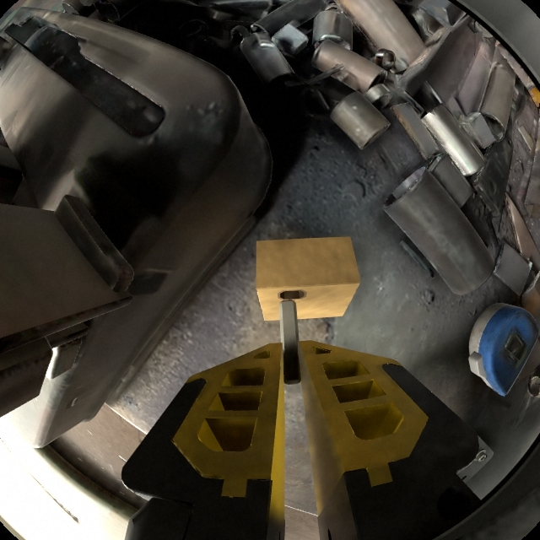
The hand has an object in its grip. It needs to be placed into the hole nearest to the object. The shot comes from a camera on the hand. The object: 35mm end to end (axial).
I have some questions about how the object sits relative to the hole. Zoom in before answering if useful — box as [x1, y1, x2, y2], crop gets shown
[220, 260, 340, 380]
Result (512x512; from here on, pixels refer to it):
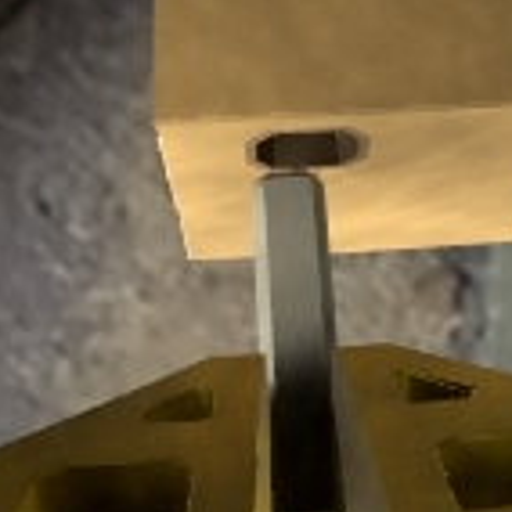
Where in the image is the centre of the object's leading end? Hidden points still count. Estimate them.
x=286, y=177
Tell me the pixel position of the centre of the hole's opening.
x=307, y=150
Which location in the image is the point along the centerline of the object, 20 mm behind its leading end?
x=299, y=371
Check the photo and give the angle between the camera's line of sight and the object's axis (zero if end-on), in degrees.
65
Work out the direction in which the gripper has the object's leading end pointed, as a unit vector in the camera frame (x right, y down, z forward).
[-0.03, -0.84, 0.54]
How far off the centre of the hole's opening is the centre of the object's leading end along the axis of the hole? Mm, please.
3 mm
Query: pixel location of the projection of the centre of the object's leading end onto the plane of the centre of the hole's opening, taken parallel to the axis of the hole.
x=285, y=153
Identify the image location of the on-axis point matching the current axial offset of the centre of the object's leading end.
x=309, y=174
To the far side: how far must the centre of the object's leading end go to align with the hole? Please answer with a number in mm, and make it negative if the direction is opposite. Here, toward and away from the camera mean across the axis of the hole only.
0
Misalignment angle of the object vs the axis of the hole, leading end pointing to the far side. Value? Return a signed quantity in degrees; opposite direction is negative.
2
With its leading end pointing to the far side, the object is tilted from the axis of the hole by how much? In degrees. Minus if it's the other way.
2
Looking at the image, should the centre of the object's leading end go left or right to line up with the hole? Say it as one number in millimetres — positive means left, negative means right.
-2
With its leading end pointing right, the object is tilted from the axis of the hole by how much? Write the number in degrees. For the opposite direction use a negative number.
-1
